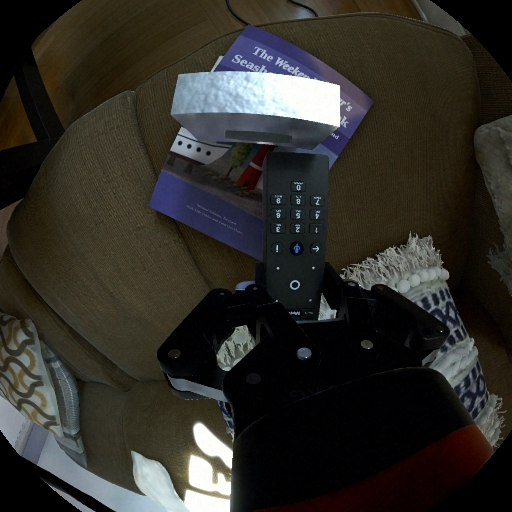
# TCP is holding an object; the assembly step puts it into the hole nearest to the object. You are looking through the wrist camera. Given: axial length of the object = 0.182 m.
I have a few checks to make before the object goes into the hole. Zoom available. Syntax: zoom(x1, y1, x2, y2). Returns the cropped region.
zoom(130, 50, 430, 350)
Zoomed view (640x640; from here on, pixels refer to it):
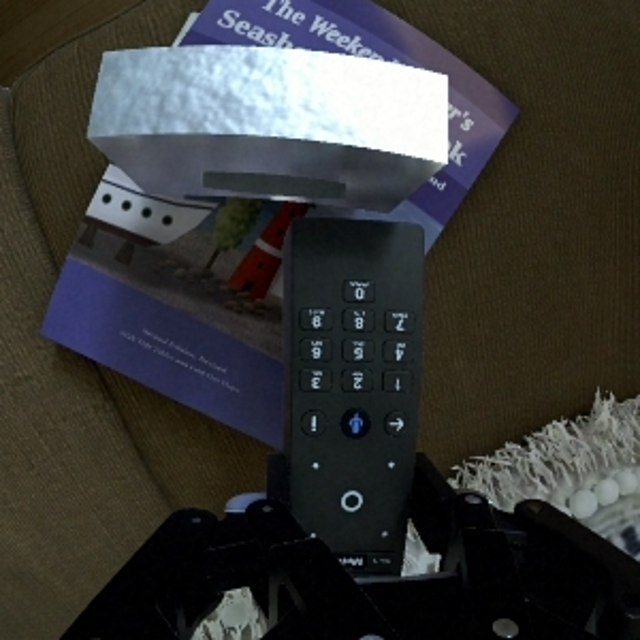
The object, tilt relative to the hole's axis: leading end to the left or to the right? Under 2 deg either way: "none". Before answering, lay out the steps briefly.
Leading end at (353, 223)
50 mm back along its center line: (352, 368)
If it were straight, that would be at (339, 367)
The difference has a component of 13.0 px to the right
At about 2.91 px/mm, that's 13.0 / 2.91 = 4.5 mm
Its rear end leans asin(4.5 / 50) = 5° that way, so its leading end points to the left
Answer: left
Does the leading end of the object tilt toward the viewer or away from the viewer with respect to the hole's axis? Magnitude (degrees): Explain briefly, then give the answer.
If it were straight, the object would be seen about 77° from end-on
It's seen about 77° from end-on
Its rear end leans 77 - 77 = 0°
Answer: 0 deg
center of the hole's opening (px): (273, 185)
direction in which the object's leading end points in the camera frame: [0.00, -0.97, -0.24]
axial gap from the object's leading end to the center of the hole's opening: 8.9 mm
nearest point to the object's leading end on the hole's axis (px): (271, 210)
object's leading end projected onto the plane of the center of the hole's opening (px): (355, 199)
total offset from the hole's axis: 28.4 mm
